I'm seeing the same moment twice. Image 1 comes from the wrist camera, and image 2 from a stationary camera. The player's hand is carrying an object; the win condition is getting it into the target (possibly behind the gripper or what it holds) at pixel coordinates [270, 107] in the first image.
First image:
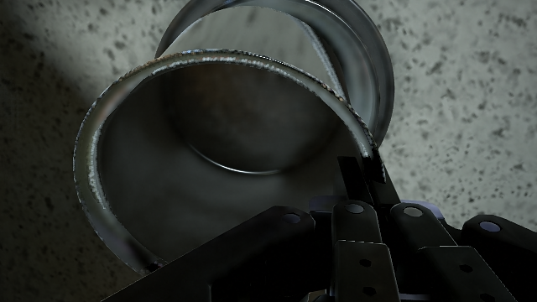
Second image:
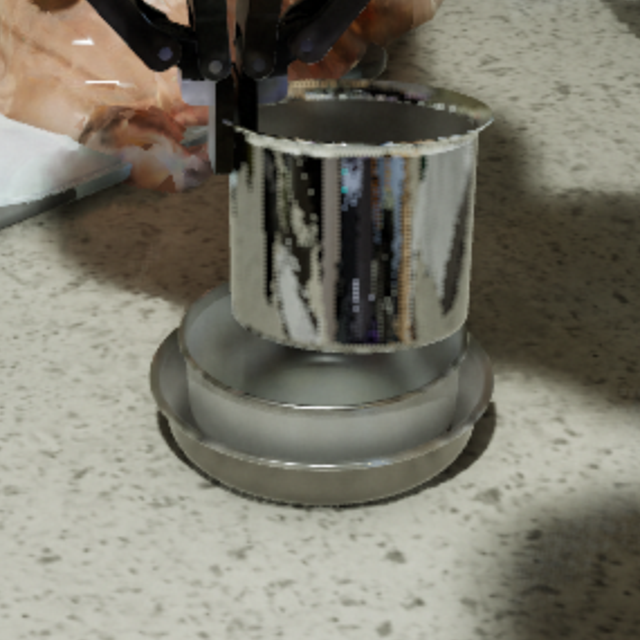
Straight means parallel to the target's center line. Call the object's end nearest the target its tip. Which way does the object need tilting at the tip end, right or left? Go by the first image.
Left
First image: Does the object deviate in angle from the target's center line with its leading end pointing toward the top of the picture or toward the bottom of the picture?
up
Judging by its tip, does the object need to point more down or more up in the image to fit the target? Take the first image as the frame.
down
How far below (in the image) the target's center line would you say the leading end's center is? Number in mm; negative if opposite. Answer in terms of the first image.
-7.5
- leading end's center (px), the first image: (252,98)
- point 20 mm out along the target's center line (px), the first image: (269,119)
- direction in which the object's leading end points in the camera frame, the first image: [0.08, -0.52, 0.85]
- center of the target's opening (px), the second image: (323,330)
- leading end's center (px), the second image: (349,316)
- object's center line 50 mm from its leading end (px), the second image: (352,189)
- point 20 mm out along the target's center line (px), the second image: (323,285)
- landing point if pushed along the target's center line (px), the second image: (348,338)
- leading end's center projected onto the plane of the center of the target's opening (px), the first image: (253,93)
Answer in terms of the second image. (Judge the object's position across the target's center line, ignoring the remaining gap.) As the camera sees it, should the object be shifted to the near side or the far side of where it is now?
the far side
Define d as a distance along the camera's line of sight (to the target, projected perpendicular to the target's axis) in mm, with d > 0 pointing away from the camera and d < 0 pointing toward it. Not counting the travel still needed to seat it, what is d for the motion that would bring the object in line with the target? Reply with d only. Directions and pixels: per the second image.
5.5
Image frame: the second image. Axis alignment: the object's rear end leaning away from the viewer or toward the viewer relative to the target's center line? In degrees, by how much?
away, 10.8°
